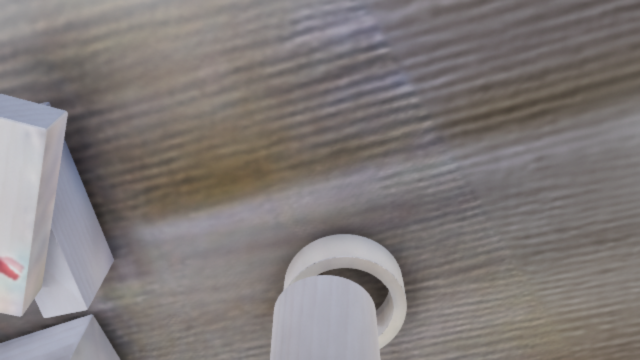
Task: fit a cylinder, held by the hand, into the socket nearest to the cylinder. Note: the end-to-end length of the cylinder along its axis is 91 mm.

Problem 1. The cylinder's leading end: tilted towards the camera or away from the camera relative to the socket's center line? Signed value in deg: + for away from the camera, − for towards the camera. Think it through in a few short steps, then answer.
If it were straight, the cylinder would be seen about 36° from end-on
It's seen about 43° from end-on
Its rear end leans 43 - 36 = 7° away from the camera, so its leading end points towards the camera
Final answer: -7
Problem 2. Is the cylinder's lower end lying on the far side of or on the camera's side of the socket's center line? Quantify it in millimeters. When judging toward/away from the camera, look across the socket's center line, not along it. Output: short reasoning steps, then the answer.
Leading end at (324, 314), socket at (344, 309)
Gap along the axis ≈ 21.8 mm
Pushed straight in, it lands at (324, 274)
Its miss has a component of 35.9 px towards the camera
Scale that way ≈ 2.53 px/mm
Offset = 35.9 / 2.53 = 14.2 mm
Final answer: 14.2 mm to the camera's side
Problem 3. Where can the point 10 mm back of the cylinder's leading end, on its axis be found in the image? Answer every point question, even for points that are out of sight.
(324, 338)
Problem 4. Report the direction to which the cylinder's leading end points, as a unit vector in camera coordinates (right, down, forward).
[0.00, -0.54, 0.84]
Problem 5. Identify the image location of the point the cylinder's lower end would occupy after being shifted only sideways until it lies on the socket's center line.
(346, 351)
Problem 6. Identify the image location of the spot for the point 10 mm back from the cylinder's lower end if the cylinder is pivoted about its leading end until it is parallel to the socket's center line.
(324, 335)
